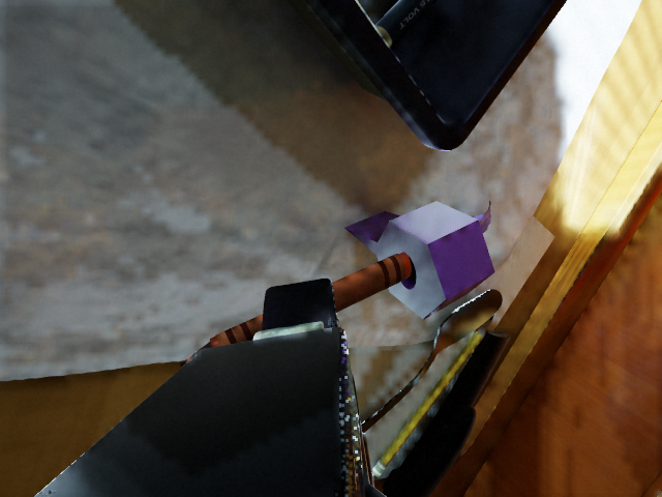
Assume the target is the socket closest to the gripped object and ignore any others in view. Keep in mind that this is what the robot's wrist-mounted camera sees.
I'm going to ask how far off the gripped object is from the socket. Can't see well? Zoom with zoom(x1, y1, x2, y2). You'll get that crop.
zoom(310, 180, 470, 340)
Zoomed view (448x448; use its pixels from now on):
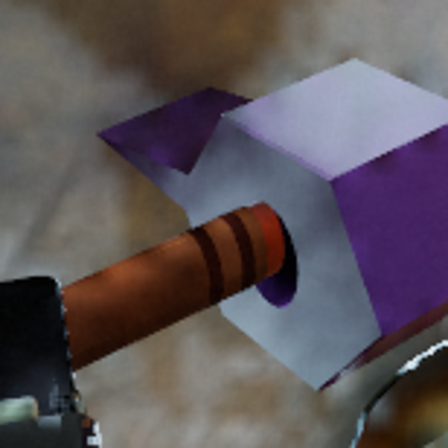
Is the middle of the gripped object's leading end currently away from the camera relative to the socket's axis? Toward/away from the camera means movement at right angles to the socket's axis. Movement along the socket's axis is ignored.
no
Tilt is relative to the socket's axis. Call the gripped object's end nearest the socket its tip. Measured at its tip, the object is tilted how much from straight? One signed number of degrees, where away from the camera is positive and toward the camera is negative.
-7°
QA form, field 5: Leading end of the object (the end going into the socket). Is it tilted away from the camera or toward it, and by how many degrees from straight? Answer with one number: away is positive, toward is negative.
-7°
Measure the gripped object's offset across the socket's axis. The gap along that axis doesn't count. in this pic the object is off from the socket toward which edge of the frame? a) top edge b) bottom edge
a
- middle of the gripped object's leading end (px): (270, 235)
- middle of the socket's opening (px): (269, 256)
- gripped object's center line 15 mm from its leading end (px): (175, 280)
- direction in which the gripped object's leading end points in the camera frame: [0.89, -0.37, 0.28]
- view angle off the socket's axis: 58°
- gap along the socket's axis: 5.8 mm
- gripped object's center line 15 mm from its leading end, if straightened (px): (181, 279)
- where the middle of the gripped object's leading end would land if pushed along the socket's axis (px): (303, 219)
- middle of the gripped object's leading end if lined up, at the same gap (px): (238, 271)
